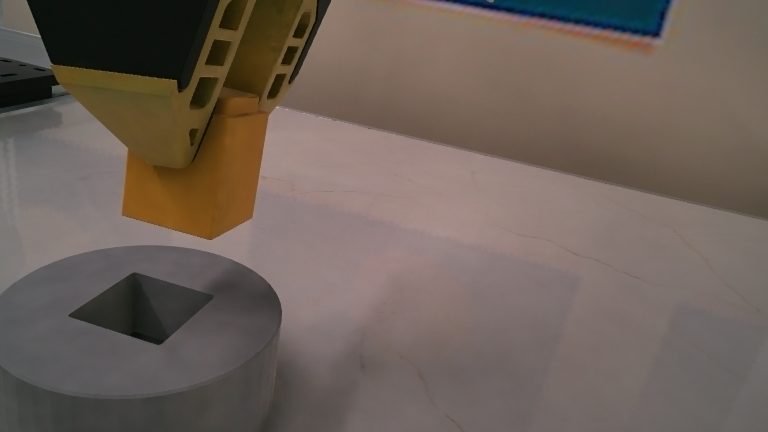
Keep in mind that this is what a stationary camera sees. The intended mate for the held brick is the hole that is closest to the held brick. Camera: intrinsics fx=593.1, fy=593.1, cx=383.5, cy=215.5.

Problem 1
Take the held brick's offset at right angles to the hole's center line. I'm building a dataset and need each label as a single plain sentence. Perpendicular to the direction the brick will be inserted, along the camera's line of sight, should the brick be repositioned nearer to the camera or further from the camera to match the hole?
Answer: It should be repositioned nearer to the camera.

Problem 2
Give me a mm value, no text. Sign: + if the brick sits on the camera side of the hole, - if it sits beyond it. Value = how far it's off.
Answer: -9

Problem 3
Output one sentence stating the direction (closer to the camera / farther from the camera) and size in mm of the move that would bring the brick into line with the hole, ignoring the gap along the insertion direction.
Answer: Move it 9 mm closer to the camera.

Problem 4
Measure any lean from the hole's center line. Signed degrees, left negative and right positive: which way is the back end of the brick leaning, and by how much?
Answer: +4.8°

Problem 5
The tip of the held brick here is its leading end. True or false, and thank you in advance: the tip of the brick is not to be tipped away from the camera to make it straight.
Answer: False

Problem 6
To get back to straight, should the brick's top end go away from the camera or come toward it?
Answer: Toward

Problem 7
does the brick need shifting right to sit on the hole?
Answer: no

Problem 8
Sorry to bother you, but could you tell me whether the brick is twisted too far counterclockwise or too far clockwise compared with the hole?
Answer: Counterclockwise

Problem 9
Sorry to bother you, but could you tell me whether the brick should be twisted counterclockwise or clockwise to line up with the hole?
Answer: Clockwise

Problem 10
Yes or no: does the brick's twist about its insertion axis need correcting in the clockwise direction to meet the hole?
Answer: Yes
